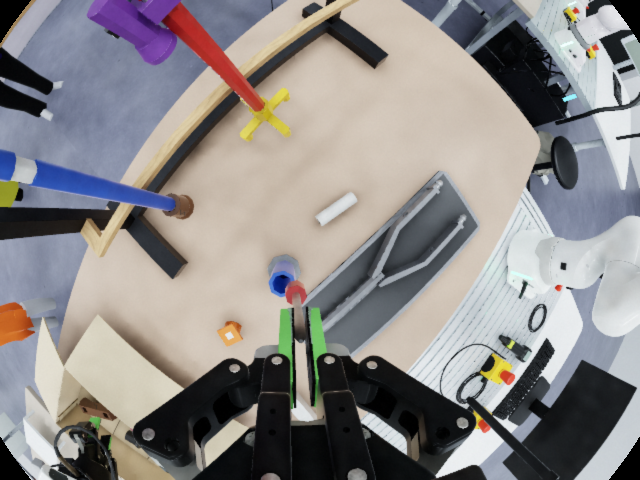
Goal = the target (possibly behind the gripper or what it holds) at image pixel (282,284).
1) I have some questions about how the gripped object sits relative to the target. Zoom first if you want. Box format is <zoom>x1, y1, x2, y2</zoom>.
<zoom>260, 230, 360, 330</zoom>
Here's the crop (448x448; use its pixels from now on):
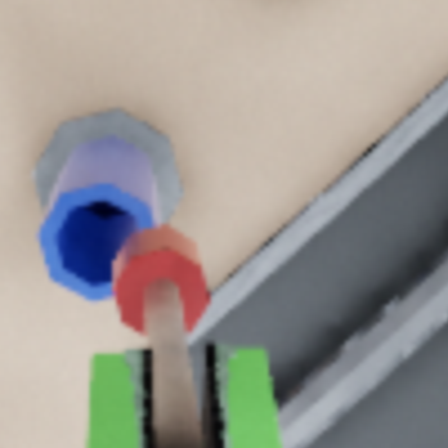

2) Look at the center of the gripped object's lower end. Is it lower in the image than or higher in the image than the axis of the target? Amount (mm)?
7 mm higher

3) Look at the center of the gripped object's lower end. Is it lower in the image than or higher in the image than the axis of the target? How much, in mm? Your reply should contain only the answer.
7 mm higher
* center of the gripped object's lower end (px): [159, 267]
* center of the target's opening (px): [99, 243]
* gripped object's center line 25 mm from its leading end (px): [162, 301]
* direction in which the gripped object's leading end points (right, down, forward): [-0.12, -0.07, 0.99]

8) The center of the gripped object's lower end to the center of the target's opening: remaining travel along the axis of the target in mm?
Unclear from nearly end-on: roughly 47 to 78 mm. A side view would help.
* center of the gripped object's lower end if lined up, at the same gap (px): [91, 301]
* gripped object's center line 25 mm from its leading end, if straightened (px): [161, 302]
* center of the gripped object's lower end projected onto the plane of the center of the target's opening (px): [155, 214]
